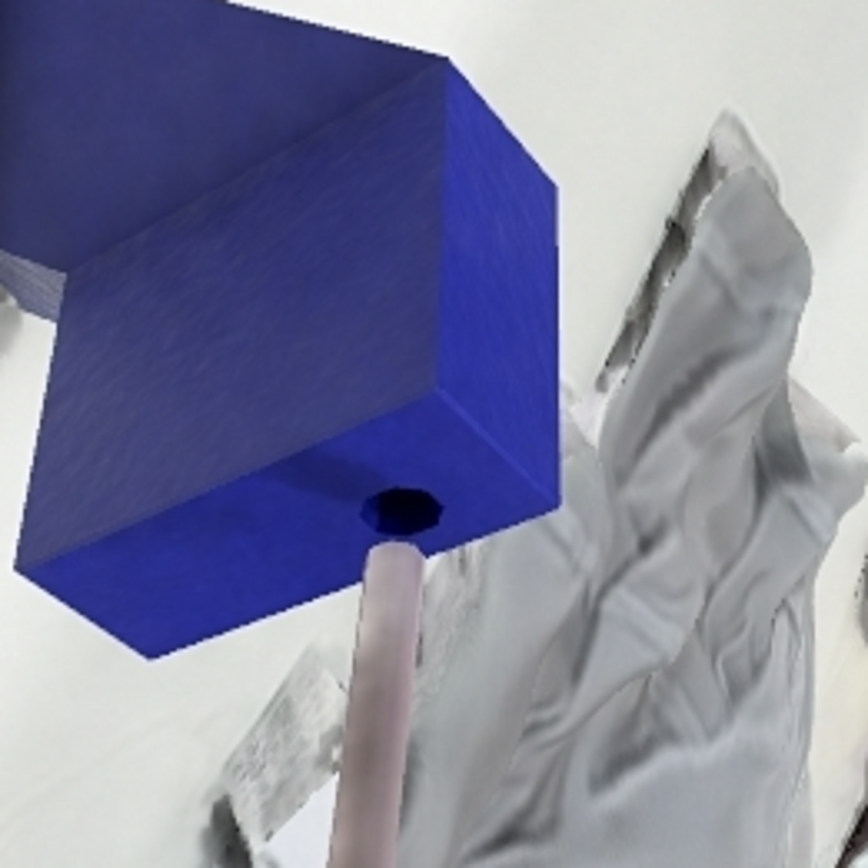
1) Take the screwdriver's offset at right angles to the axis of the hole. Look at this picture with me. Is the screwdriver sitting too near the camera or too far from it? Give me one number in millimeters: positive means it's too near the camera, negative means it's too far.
+2.3 mm
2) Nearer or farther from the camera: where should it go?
farther
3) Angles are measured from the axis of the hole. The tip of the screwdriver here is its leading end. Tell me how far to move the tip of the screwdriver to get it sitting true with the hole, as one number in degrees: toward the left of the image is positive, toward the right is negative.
4°
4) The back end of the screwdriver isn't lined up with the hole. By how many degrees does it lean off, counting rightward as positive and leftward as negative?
-4°
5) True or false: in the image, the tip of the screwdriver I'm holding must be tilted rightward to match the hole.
False
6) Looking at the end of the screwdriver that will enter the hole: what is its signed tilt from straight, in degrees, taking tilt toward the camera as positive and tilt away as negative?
-5°
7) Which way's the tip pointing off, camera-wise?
Away from the camera.
